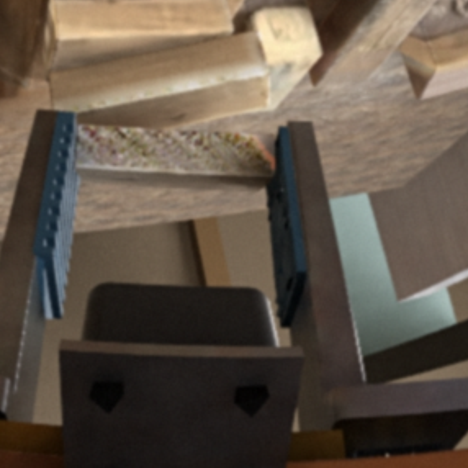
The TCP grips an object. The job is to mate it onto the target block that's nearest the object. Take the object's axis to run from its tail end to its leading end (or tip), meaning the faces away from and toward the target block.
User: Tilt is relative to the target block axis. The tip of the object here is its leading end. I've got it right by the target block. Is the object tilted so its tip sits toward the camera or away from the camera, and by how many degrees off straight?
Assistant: Tip toward the camera, 9°

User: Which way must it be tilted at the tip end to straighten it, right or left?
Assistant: left

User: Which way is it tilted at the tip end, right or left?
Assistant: right

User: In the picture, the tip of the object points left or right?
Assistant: right
